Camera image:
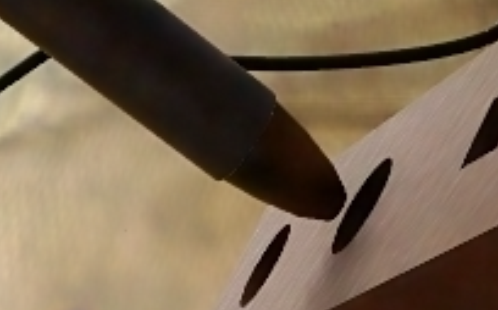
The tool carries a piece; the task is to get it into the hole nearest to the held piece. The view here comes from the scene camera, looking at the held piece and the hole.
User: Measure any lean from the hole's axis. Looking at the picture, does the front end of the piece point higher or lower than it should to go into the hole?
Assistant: lower
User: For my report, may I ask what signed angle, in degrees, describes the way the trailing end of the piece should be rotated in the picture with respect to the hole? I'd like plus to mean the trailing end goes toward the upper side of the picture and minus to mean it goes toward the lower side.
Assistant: -6°
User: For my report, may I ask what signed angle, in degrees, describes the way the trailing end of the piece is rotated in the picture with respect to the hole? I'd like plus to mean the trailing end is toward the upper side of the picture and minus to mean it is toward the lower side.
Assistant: +6°
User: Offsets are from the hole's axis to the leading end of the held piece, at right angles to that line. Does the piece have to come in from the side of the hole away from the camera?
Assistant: Yes
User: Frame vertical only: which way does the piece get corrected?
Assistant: Toward the top
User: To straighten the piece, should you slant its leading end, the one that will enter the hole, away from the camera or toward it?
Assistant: toward
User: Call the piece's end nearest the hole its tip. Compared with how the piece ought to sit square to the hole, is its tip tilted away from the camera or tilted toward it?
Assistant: Away from the camera
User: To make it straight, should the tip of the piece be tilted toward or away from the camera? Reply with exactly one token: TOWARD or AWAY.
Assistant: TOWARD
